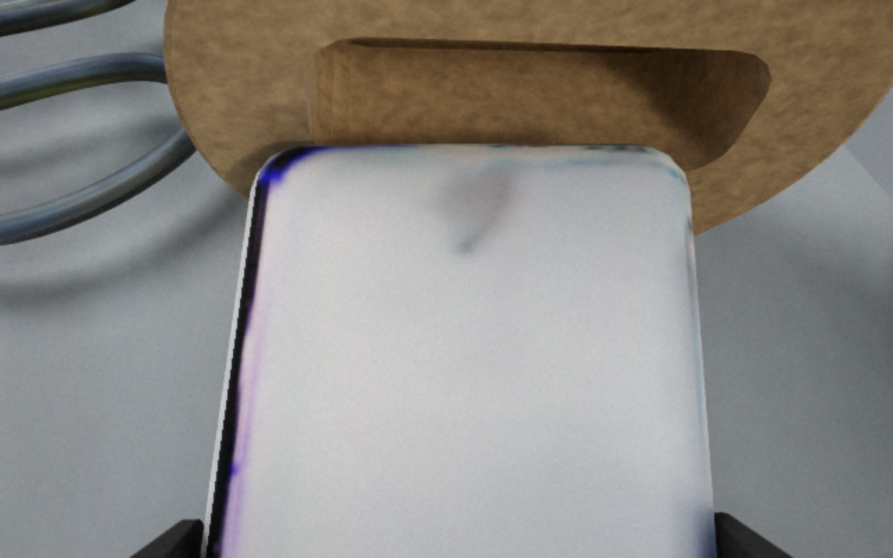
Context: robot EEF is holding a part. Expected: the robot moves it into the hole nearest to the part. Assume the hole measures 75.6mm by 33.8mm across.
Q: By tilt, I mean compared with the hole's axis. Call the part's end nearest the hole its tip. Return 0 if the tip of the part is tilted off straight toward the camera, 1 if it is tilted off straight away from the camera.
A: 0
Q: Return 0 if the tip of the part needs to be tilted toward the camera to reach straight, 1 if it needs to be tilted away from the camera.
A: 1
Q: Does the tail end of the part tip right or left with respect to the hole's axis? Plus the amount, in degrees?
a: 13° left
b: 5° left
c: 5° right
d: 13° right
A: b
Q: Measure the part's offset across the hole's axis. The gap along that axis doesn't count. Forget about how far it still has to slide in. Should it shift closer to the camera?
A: Yes
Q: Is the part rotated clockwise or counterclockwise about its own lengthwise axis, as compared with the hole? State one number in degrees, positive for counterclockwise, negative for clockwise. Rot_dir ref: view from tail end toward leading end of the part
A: 9
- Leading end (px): [470, 167]
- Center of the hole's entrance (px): [534, 114]
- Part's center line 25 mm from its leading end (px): [465, 301]
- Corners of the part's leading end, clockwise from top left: [278, 138], [664, 134], [643, 193], [309, 194]
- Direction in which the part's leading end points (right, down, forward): [0.04, -0.94, 0.34]
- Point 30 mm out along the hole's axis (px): [551, 272]
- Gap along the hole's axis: 3.6 mm
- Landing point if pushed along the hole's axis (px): [469, 150]
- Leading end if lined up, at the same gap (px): [536, 132]
